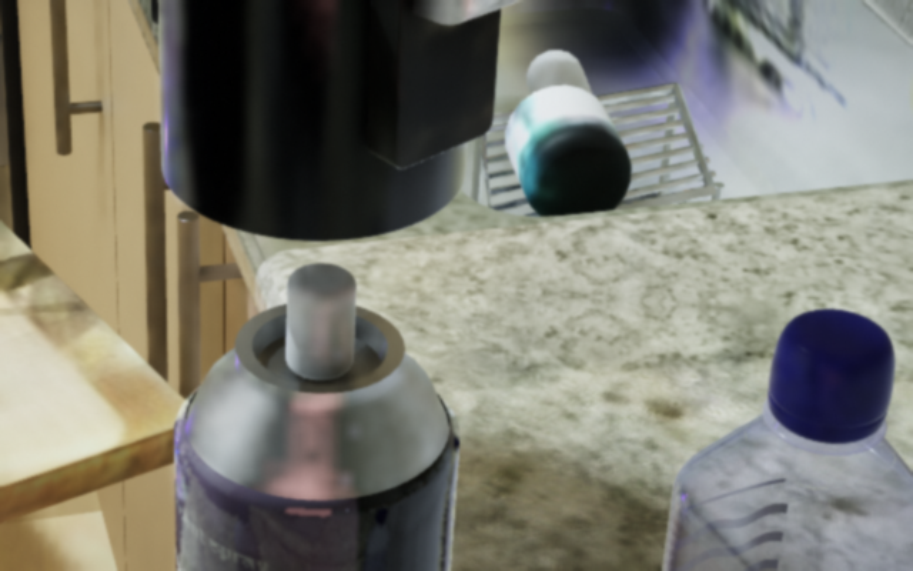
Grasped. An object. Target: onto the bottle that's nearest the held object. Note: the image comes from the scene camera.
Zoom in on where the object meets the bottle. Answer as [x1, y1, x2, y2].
[40, 0, 520, 480]
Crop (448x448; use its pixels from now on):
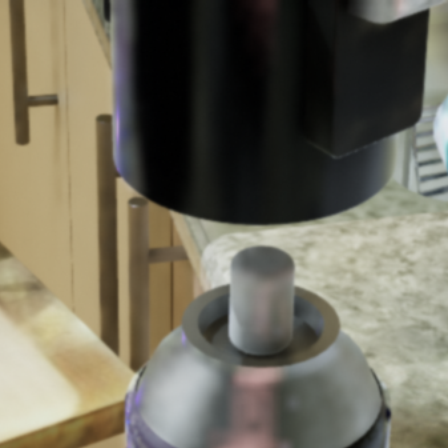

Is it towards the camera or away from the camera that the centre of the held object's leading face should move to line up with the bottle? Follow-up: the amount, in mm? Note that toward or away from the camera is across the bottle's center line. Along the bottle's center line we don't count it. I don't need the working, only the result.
towards, 4.8 mm

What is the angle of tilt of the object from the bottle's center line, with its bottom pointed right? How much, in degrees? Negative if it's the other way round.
0.1

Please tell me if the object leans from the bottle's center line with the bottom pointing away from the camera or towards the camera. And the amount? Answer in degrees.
away, 0.7°

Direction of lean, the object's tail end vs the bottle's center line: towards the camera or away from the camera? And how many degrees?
towards, 0.7°

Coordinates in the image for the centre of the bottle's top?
(262, 259)

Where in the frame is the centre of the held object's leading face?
(255, 152)

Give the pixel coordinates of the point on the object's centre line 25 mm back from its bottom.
(258, 28)

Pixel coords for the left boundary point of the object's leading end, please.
(113, 149)

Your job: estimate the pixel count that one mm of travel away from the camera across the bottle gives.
2.8

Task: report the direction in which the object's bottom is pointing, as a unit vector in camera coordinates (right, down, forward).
[-0.05, 0.85, 0.53]

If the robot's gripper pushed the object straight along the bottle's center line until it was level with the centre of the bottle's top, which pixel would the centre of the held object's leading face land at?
(253, 245)
